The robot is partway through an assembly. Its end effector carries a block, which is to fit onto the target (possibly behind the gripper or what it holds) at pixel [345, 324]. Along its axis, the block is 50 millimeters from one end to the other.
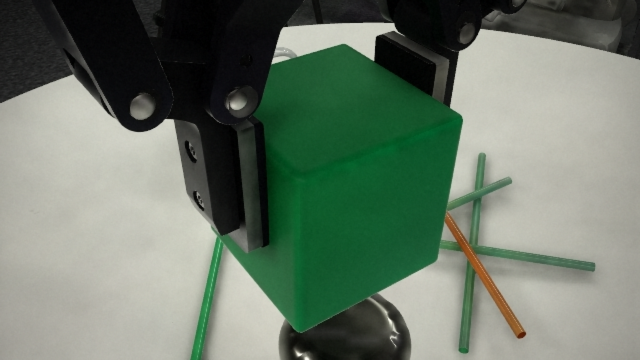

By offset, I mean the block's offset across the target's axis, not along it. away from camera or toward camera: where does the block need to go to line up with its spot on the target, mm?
toward camera, 8.9 mm
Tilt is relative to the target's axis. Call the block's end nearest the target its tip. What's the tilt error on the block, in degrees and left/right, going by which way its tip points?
2° left
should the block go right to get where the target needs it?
yes
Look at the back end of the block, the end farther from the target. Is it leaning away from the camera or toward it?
Away
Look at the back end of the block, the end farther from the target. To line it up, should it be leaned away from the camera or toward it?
Toward it
